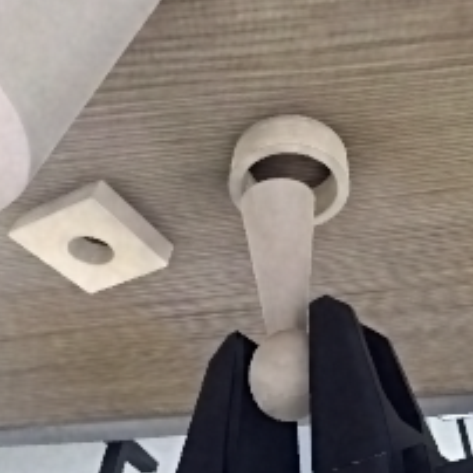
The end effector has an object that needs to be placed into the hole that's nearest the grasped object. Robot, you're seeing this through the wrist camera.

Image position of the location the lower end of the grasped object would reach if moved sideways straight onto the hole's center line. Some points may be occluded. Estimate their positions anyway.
(288, 202)
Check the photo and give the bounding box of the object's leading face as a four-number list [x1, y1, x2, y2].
[240, 177, 314, 223]
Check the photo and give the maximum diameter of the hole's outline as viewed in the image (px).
97
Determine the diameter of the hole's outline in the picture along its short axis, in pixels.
69
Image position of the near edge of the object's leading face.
(279, 177)
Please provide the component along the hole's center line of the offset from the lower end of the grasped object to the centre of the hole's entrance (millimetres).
5.4
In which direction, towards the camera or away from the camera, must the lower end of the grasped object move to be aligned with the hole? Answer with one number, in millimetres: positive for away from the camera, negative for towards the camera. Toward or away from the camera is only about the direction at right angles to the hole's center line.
0.0
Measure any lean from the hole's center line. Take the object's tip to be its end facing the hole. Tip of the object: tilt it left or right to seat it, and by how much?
Right by 6°
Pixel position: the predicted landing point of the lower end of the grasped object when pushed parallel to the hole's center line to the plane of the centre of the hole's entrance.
(278, 189)
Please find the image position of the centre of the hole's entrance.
(289, 190)
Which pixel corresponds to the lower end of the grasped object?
(277, 201)
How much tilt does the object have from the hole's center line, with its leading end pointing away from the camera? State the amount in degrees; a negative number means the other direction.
-6
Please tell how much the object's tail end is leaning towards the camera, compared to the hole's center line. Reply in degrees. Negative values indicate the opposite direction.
-6
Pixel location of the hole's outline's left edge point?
(240, 188)
